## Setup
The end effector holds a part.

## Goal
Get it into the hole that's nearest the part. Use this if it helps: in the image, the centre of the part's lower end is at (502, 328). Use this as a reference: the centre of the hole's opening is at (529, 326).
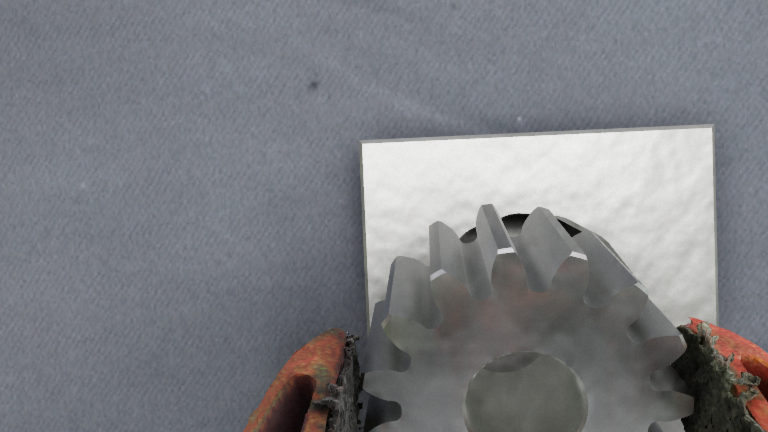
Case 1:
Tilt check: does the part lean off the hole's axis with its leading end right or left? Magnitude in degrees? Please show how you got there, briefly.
Leading end at (502, 328)
20 mm back along its center line: (519, 388)
If it were straight, that would be at (521, 360)
The difference has a component of 1.7 px left
At about 7.55 px/mm, that's 1.7 / 7.55 = 0.2 mm
Its tail end leans asin(0.2 / 20) = 1° that way, so its leading end points right
Answer: right, 1 degree
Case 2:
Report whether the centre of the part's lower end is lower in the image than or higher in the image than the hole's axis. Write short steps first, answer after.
Leading end at (502, 328), hole at (529, 326)
Gap along the axis ≈ 18.8 mm
Pushed straight in, it lands at (489, 308)
Its miss has a component of 18.0 px up in the image
Scale that way ≈ 5.18 px/mm
Offset = 18.0 / 5.18 = 3.5 mm
Answer: higher
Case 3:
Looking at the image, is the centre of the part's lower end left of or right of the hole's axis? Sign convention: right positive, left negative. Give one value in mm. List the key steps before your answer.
Leading end at (502, 328), hole at (529, 326)
Gap along the axis ≈ 18.8 mm
Pushed straight in, it lands at (489, 308)
Its miss has a component of 40.3 px left
Scale that way ≈ 5.26 px/mm
Offset = 40.3 / 5.26 = 7.7 mm
Answer: -7.7
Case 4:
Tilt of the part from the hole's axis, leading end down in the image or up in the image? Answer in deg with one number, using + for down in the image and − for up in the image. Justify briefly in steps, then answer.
Leading end at (502, 328)
20 mm back along its center line: (519, 388)
If it were straight, that would be at (521, 360)
The difference has a component of 28.8 px down in the image
At about 7.4 px/mm, that's 28.8 / 7.4 = 3.9 mm
Its tail end leans asin(3.9 / 20) = 11° that way, so its leading end points up in the image
Answer: -11
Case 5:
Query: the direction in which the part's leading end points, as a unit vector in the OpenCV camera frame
[0.06, -0.24, 0.97]
